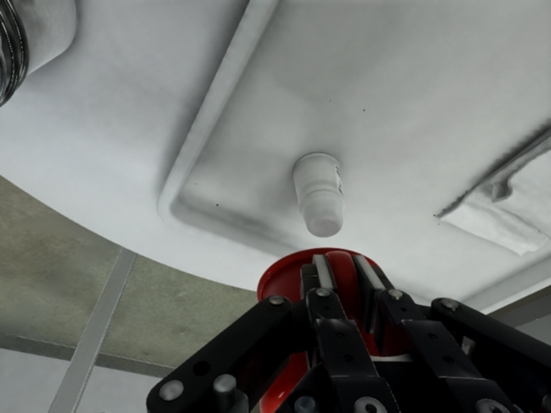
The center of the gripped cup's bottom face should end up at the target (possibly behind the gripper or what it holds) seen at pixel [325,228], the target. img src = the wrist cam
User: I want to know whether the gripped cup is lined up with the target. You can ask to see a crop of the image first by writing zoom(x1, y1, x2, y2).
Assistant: zoom(210, 140, 420, 350)
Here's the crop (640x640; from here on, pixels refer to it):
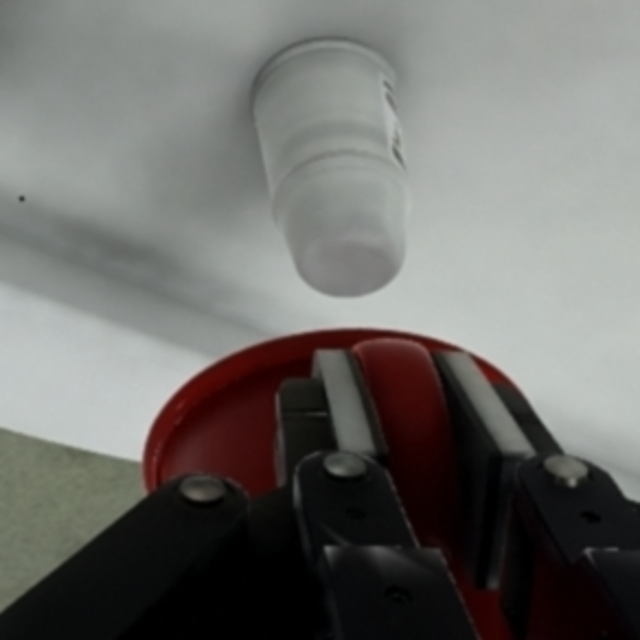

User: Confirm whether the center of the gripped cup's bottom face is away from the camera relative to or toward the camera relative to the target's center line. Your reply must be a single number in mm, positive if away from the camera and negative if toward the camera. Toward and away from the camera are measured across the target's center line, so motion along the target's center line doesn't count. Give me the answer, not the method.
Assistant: 18.0

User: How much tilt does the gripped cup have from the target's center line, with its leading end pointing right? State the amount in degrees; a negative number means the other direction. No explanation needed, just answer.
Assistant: -0.9

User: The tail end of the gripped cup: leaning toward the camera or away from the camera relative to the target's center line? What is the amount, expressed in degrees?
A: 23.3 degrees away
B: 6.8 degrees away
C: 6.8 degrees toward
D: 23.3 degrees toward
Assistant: C
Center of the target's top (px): (351, 270)
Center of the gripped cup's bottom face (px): (338, 460)
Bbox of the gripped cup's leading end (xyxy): [144, 322, 536, 570]
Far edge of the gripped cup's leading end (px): (355, 568)
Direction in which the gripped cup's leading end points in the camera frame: [0.01, -0.60, 0.80]
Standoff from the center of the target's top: 42.6 mm
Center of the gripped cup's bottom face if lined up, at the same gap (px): (373, 414)
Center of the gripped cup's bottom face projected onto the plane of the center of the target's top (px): (321, 319)
